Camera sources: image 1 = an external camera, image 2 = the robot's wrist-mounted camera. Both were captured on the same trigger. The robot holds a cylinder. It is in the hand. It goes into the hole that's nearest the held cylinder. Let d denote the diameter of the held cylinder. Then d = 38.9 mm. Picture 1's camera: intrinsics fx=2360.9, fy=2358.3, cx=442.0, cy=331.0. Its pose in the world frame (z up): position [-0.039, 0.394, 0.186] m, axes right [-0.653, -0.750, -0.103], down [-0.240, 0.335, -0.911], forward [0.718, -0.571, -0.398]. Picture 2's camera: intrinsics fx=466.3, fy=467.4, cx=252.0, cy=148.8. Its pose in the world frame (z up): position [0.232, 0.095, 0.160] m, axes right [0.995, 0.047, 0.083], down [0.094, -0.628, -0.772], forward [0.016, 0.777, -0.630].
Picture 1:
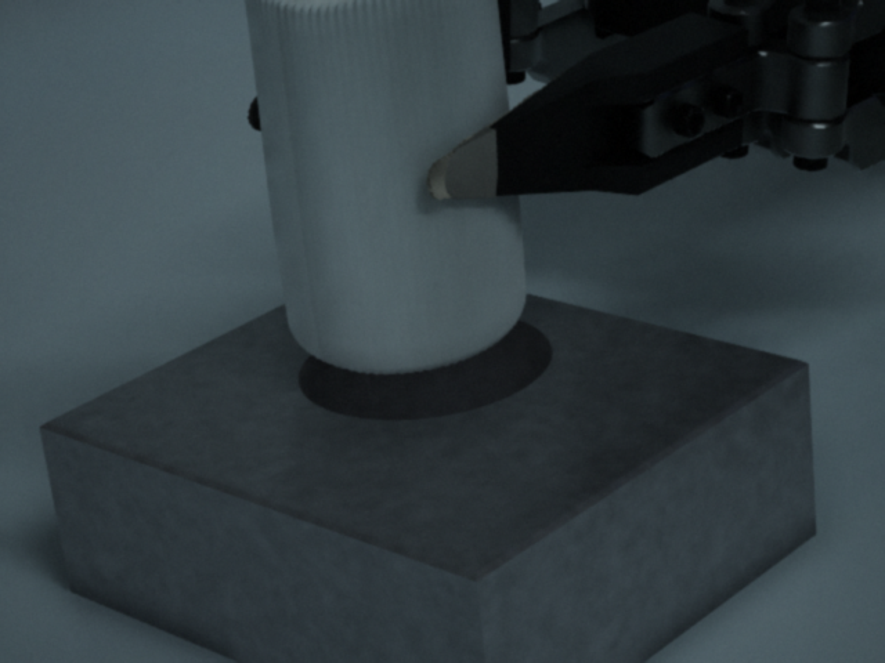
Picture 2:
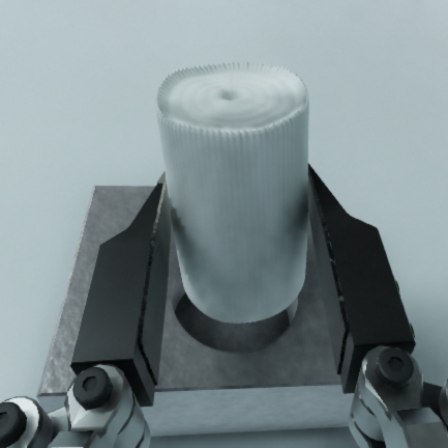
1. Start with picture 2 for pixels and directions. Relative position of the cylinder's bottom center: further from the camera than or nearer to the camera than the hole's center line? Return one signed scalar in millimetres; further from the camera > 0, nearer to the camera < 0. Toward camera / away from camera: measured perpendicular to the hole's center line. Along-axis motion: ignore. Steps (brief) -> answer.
Picture 2: bottom at [243, 273], hole at [235, 289]
Picture 1: bottom at [408, 315], hole at [425, 363]
Let g be the gap along the axis, d the offset away from picture 2's camera, and s the offset to the right in picture 2
s ≈ 2.2 mm
In picture 2 it looks 4.9 mm out along the axis: 0.56 g + 0.83 d - 0.01 s = 4.9
In picture 1 it looks 7.9 mm out along the axis: 0.91 g - 0.24 d + 0.33 s = 7.9
Solving: g = 8.0 mm, d = 0.5 mm
=> 0.5
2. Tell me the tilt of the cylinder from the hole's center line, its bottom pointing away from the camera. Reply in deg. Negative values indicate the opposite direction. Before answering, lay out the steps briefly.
If it were straight, the cylinder would be seen about 36° from end-on
It's seen about 42° from end-on
Its tail end leans 42 - 36 = 6° further from the camera, so its bottom points nearer to the camera
=> -6
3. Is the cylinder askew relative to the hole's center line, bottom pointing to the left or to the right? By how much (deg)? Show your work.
Bottom at [243, 273]
50 mm back along its center line: [234, 136]
If it were straight, that would be at [258, 148]
The difference has a component of 25.6 px to the left
At about 4.06 px/mm, that's 25.6 / 4.06 = 6.3 mm
Its tail end leans asin(6.3 / 50) = 7° that way, so its bottom points to the right
=> right, 7°
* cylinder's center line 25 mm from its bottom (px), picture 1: [392, 178]
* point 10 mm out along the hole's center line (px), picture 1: [418, 306]
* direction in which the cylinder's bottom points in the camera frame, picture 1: [0.09, 0.84, 0.53]
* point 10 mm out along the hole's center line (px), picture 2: [237, 270]
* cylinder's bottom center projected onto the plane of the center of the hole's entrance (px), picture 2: [242, 288]
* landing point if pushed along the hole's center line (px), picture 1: [414, 360]
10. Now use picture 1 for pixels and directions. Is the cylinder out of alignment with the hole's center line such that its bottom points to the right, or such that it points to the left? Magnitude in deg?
0°
